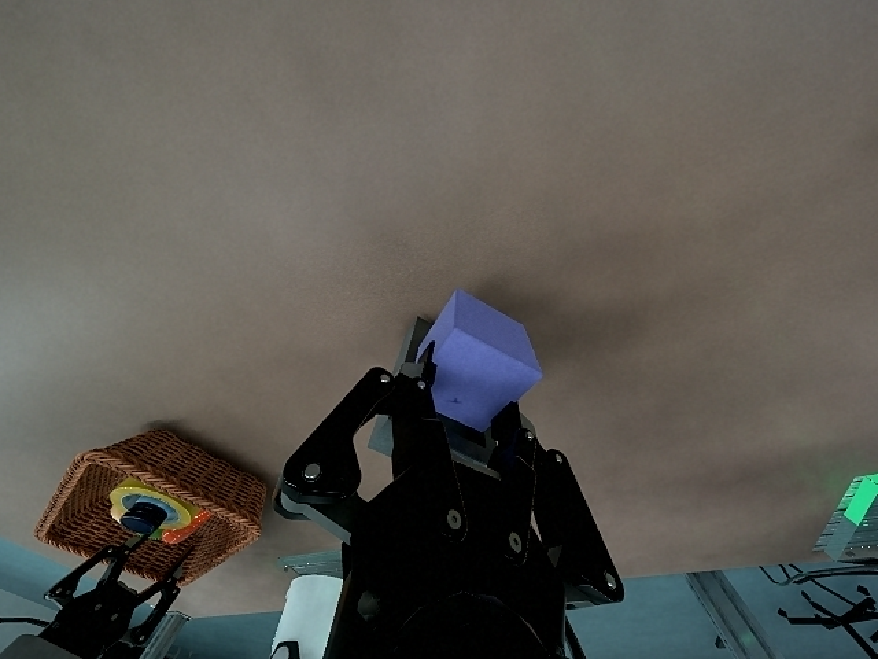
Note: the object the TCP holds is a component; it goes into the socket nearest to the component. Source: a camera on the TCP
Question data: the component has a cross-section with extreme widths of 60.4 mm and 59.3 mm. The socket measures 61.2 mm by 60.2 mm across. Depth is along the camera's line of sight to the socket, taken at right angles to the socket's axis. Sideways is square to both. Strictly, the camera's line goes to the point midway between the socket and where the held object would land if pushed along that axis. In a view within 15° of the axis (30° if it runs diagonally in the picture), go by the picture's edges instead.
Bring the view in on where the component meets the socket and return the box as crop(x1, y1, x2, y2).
crop(330, 290, 530, 490)
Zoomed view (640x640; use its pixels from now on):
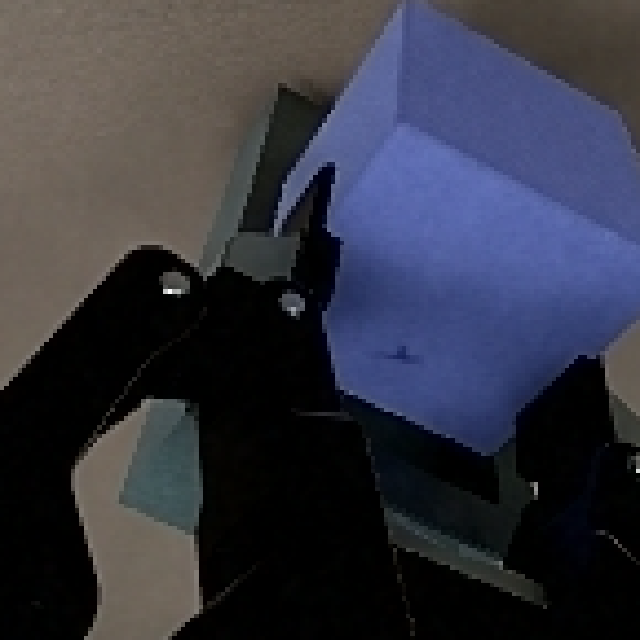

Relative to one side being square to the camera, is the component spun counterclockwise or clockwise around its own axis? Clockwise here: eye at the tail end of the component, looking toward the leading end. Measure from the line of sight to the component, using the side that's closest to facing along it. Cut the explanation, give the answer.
counterclockwise

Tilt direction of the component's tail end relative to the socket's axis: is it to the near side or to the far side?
near side

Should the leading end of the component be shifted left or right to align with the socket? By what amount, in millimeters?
7.6 mm right

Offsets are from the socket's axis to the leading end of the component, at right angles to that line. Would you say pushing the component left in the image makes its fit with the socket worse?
Yes
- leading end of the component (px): (376, 307)
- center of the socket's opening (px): (383, 349)
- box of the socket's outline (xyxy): [253, 220, 501, 507]
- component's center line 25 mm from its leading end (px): (432, 239)
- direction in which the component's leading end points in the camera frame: [-0.49, 0.73, 0.48]
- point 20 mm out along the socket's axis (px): (430, 295)
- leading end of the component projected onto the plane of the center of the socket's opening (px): (360, 327)
